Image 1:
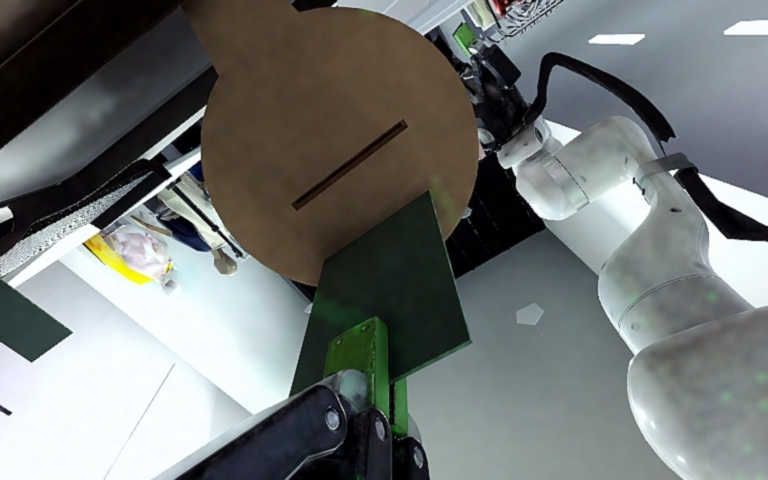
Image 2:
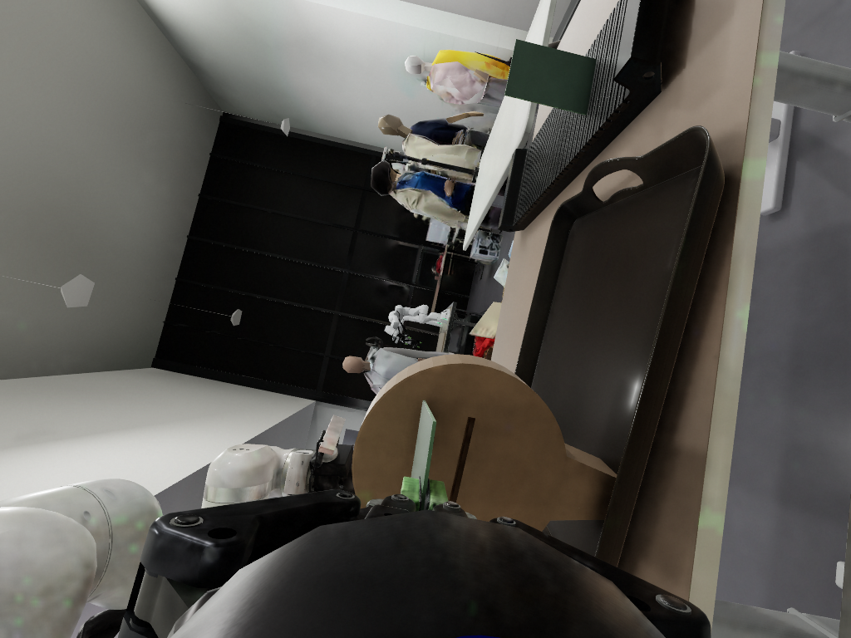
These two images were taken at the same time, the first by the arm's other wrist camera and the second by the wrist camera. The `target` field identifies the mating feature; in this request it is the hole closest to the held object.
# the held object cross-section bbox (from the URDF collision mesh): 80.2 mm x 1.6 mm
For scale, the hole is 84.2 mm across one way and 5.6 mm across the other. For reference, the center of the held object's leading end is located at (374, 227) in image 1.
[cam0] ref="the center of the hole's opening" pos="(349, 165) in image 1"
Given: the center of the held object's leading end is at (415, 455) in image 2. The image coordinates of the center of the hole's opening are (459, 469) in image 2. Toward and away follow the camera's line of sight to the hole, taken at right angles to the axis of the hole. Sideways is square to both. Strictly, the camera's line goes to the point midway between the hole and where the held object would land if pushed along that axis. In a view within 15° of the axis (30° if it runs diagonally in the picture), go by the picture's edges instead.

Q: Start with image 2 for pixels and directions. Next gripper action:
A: Tilt the held object's tail end 3° left and 14° away from the camera, pivoting on its leading end. Twist it 3° clockwise, as seen from its tail end. Shift the held object 32 mm right and 21 mm away from the camera. Then push it straight in.
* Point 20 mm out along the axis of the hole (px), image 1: (352, 171)
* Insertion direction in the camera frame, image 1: [-0.18, -0.34, 0.92]
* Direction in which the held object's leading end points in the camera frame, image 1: [0.00, -0.49, 0.87]
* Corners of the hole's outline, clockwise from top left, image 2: (468, 416), (475, 418), (451, 521), (444, 520)
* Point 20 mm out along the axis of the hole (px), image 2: (463, 484)
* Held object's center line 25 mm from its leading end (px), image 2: (415, 464)
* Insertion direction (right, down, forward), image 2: [-0.01, -0.09, 1.00]
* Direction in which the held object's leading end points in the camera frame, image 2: [-0.04, 0.15, 0.99]
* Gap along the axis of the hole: 12 mm
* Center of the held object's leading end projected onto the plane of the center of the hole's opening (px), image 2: (415, 448)
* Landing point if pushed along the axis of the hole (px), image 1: (371, 221)

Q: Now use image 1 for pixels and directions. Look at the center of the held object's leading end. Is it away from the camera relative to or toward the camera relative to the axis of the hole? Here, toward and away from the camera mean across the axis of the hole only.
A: Away

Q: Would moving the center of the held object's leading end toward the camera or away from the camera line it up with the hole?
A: Toward
